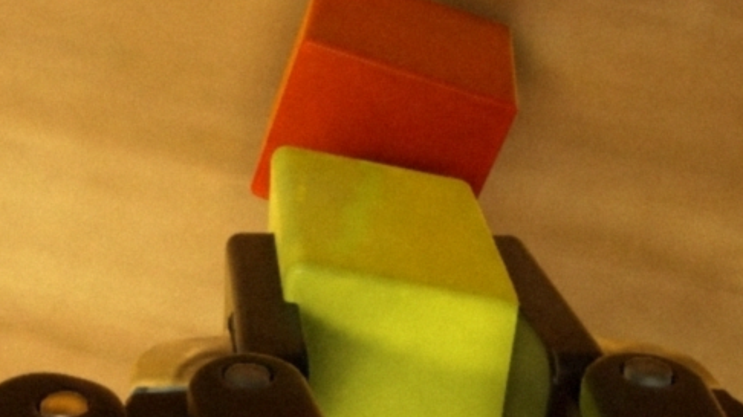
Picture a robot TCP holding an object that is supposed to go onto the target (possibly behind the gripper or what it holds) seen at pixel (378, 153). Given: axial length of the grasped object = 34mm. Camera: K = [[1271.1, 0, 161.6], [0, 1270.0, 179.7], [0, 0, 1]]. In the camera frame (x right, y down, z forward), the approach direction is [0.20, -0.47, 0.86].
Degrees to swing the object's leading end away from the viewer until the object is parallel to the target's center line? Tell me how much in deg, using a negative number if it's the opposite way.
-3
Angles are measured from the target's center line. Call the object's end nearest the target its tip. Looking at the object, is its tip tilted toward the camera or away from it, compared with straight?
away
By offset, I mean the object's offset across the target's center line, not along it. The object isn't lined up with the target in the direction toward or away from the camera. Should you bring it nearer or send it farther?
Nearer
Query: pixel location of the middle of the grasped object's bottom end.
(364, 250)
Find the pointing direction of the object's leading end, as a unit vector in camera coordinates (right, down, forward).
[0.02, -0.44, 0.90]
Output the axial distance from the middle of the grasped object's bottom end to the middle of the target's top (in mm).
14 mm
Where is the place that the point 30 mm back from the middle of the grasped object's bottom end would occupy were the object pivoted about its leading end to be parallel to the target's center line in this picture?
(349, 376)
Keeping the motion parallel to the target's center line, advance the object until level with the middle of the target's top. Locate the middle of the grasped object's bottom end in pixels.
(370, 203)
